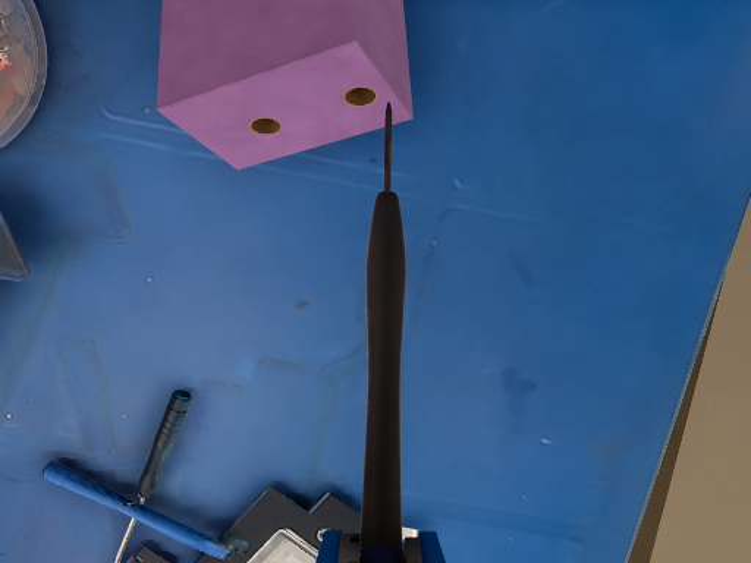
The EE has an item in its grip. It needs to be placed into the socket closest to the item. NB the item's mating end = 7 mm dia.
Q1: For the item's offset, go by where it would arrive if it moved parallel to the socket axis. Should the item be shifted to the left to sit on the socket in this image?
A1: Yes
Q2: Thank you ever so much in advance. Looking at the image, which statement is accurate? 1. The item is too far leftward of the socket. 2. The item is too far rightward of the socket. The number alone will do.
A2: 2
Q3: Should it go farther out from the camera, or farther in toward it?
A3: Farther out from the camera, 2.3 mm.
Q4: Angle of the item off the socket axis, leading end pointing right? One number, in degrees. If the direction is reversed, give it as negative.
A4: 5
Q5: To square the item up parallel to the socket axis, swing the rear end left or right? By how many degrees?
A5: right, 5°
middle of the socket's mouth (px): (360, 96)
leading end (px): (388, 102)
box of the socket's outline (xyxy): [345, 87, 375, 105]
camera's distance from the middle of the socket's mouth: 18.1 cm
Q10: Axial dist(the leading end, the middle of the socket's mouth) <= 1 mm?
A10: no
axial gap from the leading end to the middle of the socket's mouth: 3.8 mm
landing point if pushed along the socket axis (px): (387, 89)
